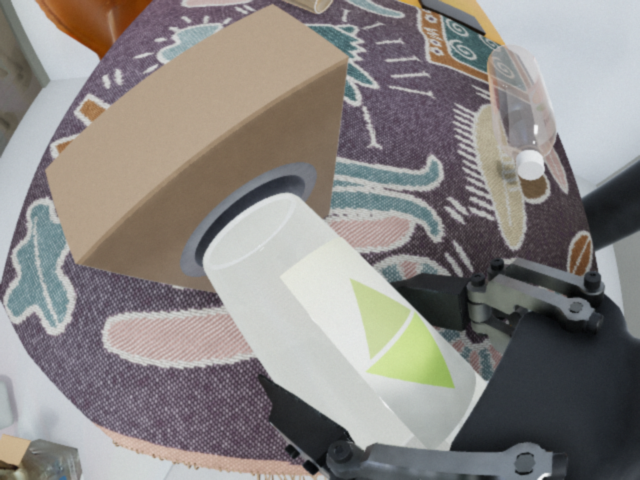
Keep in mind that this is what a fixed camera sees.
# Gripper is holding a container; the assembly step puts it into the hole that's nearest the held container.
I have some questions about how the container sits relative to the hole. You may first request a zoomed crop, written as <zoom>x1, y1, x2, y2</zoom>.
<zoom>140, 90, 530, 480</zoom>
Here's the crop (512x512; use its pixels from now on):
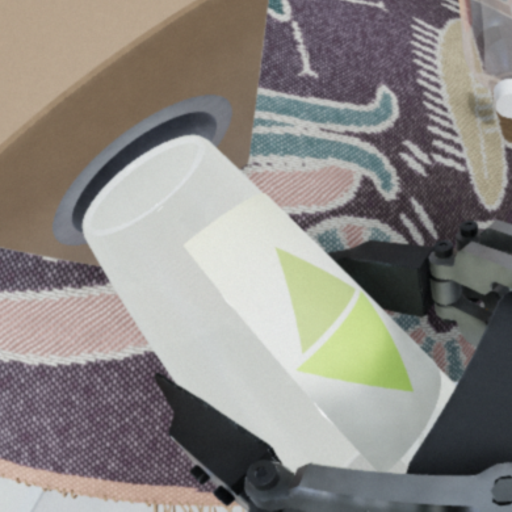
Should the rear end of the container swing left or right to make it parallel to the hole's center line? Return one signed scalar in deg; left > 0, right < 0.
1.1
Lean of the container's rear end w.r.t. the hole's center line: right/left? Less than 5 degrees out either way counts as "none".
none
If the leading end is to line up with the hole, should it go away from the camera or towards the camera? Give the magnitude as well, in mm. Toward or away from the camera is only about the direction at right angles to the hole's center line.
5 mm towards
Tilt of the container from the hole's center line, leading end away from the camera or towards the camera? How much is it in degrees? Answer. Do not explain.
0.1 degrees towards
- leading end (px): (141, 186)
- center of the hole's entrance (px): (147, 176)
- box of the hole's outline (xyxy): [72, 112, 216, 233]
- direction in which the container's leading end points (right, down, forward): [-0.65, -0.74, 0.16]
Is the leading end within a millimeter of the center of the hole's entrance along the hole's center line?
yes
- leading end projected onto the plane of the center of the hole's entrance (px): (141, 187)
